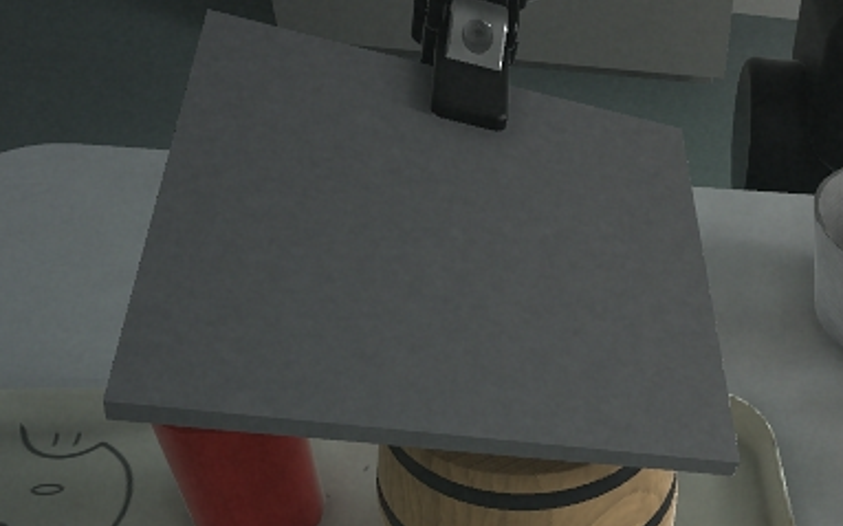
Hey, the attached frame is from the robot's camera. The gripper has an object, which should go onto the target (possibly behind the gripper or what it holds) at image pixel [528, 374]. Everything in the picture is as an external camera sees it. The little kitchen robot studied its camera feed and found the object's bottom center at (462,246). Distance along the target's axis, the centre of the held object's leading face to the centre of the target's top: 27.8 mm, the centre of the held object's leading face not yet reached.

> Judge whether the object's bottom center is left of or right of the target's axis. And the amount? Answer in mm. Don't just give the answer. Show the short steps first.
Bottom at (462,246), target at (528,374)
Gap along the axis ≈ 27.8 mm
Pushed straight on, it lands at (470,324)
Its miss has a component of 55.1 px left
Scale that way ≈ 3.58 px/mm
Offset = 55.1 / 3.58 = 15.4 mm
Answer: 15.4 mm left
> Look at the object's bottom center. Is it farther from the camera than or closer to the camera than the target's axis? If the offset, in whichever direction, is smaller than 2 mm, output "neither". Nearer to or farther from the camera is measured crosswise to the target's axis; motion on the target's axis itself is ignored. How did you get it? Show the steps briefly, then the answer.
Bottom at (462,246), target at (528,374)
Gap along the axis ≈ 27.8 mm
Pushed straight on, it lands at (470,324)
Its miss has a component of 52.4 px farther from the camera
Scale that way ≈ 2.27 px/mm
Offset = 52.4 / 2.27 = 23.1 mm
Answer: Farther
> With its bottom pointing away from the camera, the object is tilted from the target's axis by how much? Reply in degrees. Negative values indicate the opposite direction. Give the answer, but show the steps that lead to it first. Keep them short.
Bottom at (462,246)
10 mm back along its center line: (468,220)
If it were straight, that would be at (460,216)
The difference has a component of 2.9 px closer to the camera
At about 2.14 px/mm, that's 2.9 / 2.14 = 1.4 mm
Its upper end leans asin(1.4 / 10) = 8° that way, so its bottom points farther from the camera
Answer: 8
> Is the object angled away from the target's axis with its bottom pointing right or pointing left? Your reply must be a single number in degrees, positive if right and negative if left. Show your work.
Bottom at (462,246)
10 mm back along its center line: (468,220)
If it were straight, that would be at (460,216)
The difference has a component of 8.5 px right
At about 3.91 px/mm, that's 8.5 / 3.91 = 2.2 mm
Its upper end leans asin(2.2 / 10) = 13° that way, so its bottom points left
Answer: -13
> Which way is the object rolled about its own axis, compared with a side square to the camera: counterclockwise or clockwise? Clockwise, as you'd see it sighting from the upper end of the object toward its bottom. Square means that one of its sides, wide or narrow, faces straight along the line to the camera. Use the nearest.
Counterclockwise
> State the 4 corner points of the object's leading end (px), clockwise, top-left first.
(207,29), (675,143), (732,476), (105,419)
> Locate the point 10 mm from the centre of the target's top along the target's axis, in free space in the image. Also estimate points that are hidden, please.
(527,348)
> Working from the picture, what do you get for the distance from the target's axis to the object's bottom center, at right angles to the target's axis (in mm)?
27.8
